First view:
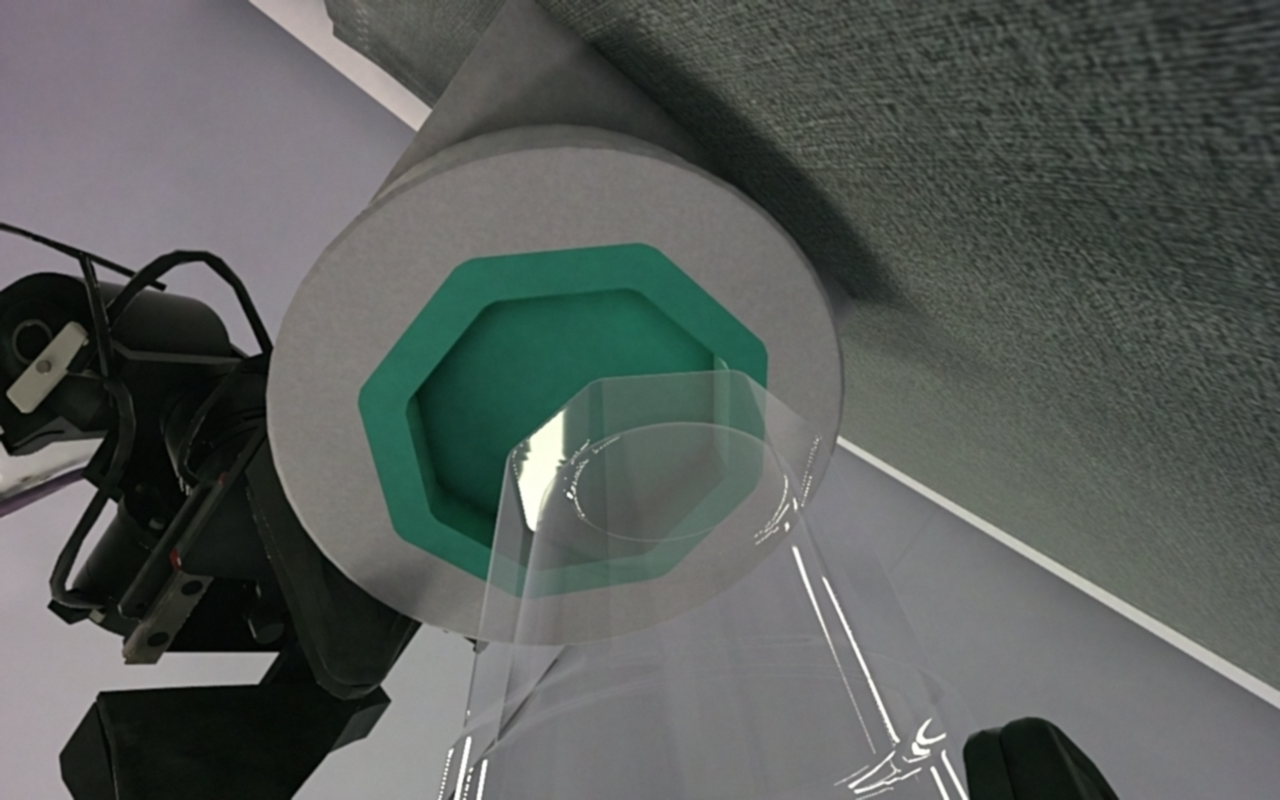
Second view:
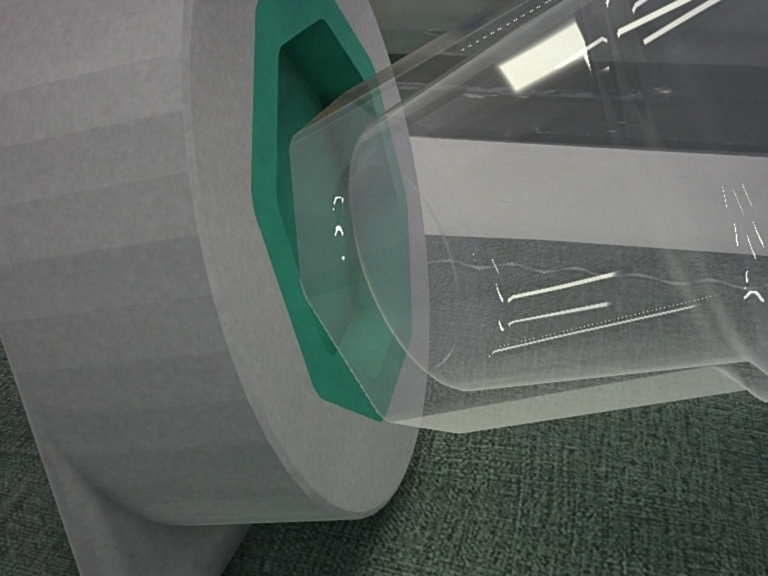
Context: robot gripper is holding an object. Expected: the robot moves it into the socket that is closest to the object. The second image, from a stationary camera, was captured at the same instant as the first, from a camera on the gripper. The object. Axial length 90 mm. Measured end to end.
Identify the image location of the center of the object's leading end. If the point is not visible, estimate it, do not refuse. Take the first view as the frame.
x=664, y=482
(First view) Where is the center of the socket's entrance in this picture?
x=578, y=443
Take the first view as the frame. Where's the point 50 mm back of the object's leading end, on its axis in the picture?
x=701, y=736
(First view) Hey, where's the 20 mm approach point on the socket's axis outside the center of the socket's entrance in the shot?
x=587, y=496
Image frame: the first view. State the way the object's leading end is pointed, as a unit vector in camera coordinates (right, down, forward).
[-0.09, -0.69, 0.72]
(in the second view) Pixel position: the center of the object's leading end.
x=401, y=263
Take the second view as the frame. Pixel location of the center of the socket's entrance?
x=350, y=201
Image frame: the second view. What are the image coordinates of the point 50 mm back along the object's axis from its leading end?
x=670, y=166
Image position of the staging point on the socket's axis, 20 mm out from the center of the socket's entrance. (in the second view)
x=446, y=185
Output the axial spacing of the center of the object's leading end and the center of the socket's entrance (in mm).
12 mm
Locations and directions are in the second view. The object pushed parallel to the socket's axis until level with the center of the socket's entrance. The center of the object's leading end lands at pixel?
x=341, y=271
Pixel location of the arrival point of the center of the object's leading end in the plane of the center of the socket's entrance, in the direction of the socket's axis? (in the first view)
x=653, y=453
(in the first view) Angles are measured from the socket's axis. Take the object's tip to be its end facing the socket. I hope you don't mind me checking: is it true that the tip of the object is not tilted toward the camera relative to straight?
No
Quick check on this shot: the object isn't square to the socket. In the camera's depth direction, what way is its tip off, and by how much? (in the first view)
Toward the camera, 15.2°
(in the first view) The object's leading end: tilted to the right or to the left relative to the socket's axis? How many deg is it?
Right, 7.9 deg
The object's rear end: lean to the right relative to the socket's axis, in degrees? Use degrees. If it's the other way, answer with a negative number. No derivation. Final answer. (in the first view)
-7.9
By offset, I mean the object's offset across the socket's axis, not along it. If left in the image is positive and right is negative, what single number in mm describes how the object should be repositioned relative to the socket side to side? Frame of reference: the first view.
+16 mm
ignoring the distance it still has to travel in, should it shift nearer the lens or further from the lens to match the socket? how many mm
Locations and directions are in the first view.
nearer the lens, 8 mm
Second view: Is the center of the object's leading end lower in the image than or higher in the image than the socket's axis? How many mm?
Lower, 13 mm
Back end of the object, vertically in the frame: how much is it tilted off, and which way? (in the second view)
11.2°, up
